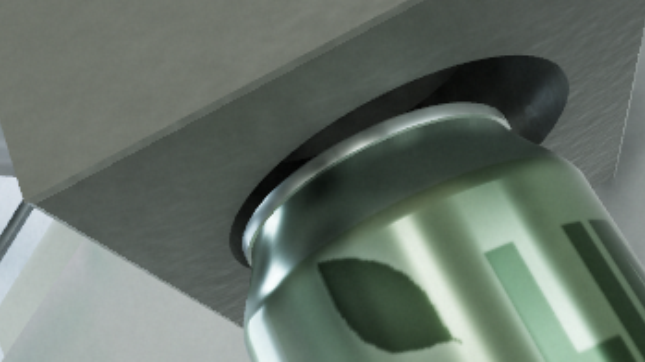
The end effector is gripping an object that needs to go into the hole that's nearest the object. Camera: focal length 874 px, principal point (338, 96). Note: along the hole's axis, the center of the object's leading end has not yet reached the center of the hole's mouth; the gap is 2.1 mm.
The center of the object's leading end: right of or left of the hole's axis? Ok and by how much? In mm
Left, 5.7 mm

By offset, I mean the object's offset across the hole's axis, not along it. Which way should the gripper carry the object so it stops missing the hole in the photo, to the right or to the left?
It should carry it to the right.

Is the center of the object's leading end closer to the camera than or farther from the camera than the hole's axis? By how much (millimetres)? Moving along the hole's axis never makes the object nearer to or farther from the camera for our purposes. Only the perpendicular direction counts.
Closer, 6.1 mm

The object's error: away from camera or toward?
Toward the camera.
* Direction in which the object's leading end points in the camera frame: [-0.41, -0.78, 0.46]
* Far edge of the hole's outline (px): (429, 227)
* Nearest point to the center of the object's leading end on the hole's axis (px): (409, 185)
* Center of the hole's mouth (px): (404, 176)
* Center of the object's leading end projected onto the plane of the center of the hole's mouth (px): (372, 180)
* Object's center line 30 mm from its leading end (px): (454, 338)
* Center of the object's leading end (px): (377, 189)
